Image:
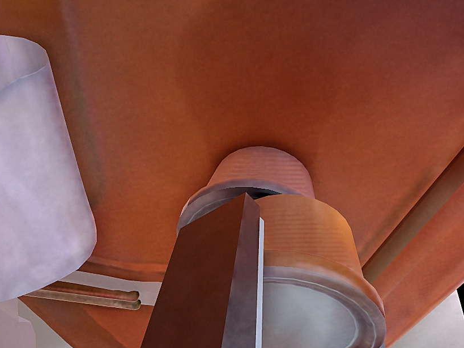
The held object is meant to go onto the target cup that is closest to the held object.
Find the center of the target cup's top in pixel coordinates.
(252, 248)

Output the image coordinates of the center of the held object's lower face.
(290, 235)

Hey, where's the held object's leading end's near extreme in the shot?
(297, 191)

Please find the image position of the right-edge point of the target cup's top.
(330, 258)

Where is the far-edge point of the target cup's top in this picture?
(248, 294)

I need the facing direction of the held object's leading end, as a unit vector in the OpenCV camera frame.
[0.10, -0.63, 0.77]

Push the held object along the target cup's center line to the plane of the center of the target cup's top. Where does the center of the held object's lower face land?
(290, 229)

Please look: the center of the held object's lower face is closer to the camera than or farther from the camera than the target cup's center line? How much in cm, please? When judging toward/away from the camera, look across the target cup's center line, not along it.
0.9 cm closer

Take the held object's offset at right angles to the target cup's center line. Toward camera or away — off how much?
9 mm toward the camera.

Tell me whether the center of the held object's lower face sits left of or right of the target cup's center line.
right

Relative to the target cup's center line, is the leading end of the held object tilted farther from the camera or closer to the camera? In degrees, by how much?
1° closer

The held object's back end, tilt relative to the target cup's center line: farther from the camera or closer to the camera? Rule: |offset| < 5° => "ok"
ok
